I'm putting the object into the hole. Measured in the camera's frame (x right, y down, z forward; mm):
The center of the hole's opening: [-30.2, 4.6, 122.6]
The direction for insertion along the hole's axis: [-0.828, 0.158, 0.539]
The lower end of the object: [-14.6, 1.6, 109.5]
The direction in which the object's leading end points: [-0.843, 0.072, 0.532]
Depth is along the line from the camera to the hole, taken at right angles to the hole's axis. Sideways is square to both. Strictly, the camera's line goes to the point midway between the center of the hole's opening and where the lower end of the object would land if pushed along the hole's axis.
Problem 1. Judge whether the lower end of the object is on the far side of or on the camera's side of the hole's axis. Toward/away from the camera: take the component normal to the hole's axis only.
camera's side

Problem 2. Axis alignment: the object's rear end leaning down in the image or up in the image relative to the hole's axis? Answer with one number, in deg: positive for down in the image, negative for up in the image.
5

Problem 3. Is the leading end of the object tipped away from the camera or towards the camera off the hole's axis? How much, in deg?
0°
